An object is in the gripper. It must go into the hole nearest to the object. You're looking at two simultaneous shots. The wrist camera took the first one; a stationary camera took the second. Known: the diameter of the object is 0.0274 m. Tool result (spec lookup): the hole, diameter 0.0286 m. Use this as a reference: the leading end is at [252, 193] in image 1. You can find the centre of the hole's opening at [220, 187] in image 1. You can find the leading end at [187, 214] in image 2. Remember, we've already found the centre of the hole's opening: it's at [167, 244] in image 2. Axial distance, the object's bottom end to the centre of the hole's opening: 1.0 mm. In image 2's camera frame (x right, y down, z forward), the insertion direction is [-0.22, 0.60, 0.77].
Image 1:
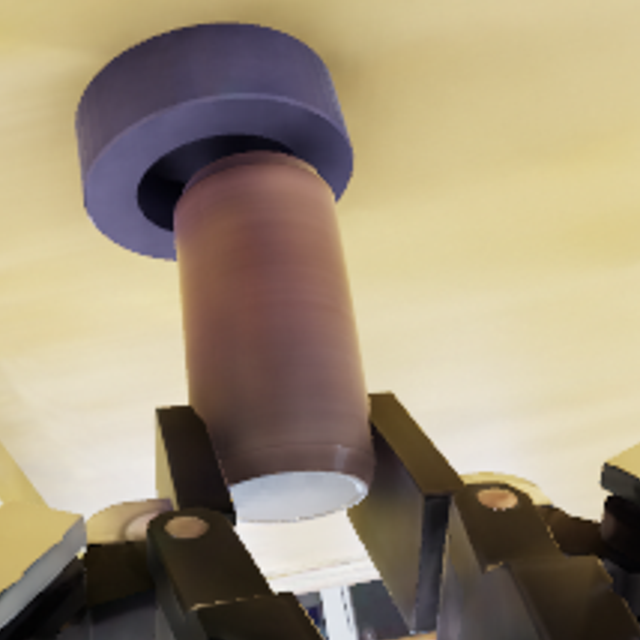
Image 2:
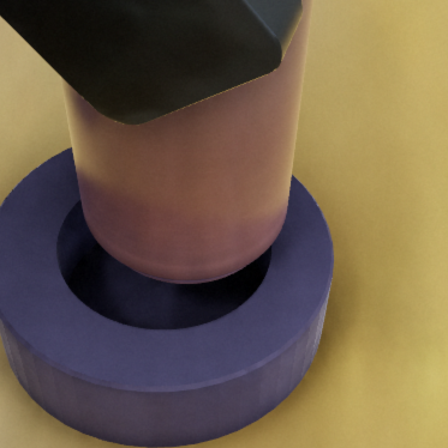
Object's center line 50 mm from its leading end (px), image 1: [286, 473]
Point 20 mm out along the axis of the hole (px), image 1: [240, 289]
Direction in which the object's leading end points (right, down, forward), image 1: [-0.02, -0.88, 0.48]
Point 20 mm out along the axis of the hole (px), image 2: [164, 143]
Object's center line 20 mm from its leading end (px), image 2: [186, 119]
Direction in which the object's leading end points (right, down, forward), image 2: [-0.22, 0.55, 0.80]
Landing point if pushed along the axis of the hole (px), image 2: [187, 218]
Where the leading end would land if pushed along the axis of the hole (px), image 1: [251, 189]

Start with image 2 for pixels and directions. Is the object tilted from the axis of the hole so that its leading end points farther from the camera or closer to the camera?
Farther

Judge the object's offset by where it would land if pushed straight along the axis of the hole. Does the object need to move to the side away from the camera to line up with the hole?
No

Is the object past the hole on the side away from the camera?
Yes
